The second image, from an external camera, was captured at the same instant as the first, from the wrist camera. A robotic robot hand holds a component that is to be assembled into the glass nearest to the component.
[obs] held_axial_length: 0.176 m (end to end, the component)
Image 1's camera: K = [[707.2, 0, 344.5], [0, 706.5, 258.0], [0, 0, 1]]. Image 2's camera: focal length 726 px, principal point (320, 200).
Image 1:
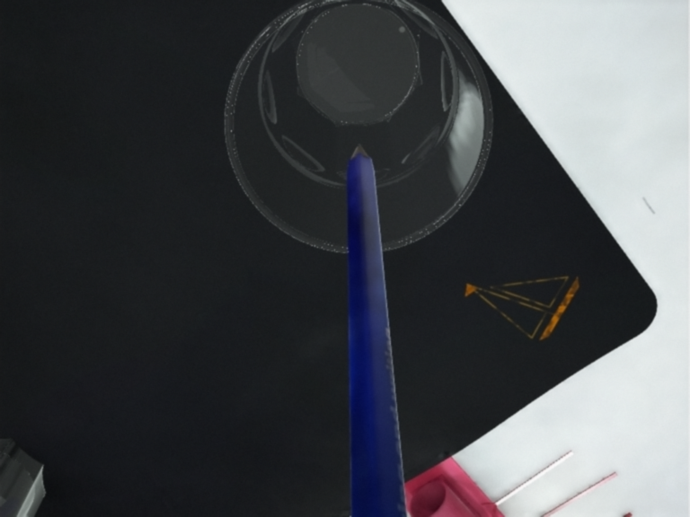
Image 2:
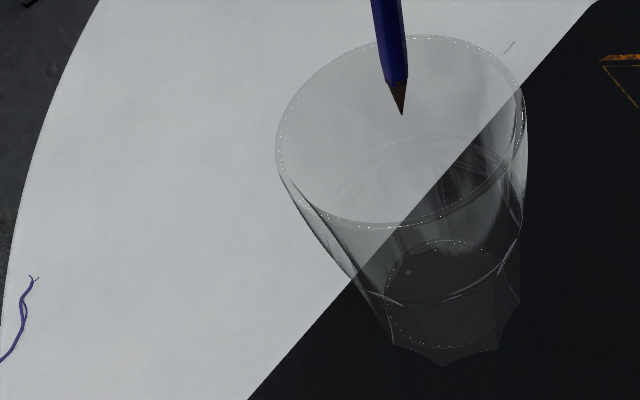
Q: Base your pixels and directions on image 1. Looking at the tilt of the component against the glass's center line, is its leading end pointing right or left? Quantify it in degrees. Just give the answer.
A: 1 deg left

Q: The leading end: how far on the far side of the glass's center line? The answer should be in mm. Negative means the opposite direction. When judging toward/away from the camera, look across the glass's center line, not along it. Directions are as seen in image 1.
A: +2.9

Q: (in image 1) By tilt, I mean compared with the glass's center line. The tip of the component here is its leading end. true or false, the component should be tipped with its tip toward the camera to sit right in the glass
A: false

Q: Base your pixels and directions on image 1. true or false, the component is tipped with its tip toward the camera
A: true
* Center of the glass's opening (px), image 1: (358, 133)
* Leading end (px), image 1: (359, 144)
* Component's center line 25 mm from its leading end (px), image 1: (361, 179)
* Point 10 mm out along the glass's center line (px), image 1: (358, 142)
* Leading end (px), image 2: (401, 114)
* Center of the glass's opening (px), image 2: (394, 122)
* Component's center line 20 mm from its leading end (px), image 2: (394, 65)
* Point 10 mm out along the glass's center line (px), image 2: (387, 100)
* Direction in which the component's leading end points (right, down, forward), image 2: [0.19, 0.61, 0.77]
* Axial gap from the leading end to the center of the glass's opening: 1.8 mm
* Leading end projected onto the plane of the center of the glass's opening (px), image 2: (402, 118)
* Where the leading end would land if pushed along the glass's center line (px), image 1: (359, 142)

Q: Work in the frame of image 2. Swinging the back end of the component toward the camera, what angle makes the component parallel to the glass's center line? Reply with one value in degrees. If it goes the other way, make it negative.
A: +1

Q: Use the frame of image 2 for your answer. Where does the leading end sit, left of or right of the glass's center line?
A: Right

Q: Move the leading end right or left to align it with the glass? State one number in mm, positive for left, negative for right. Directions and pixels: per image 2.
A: +2.9
